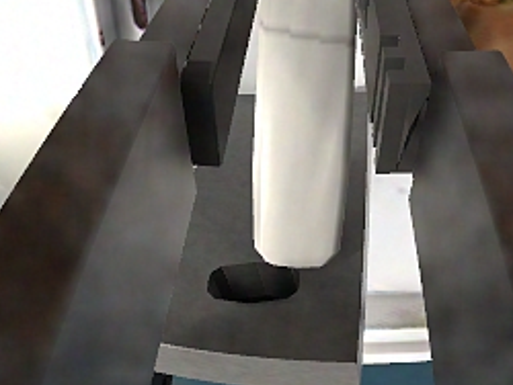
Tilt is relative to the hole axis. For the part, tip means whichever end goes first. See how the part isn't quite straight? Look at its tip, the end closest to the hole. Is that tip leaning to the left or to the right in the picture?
Left
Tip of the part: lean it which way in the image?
Right
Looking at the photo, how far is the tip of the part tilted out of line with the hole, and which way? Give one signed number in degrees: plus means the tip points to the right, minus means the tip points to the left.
-13°
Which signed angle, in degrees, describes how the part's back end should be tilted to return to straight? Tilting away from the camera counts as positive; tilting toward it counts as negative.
-12°
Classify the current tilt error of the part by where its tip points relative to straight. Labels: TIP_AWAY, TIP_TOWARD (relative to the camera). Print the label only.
TIP_TOWARD
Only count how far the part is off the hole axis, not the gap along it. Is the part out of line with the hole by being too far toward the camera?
Yes
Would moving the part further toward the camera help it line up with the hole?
No
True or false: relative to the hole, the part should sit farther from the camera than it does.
True
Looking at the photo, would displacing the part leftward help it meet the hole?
Yes
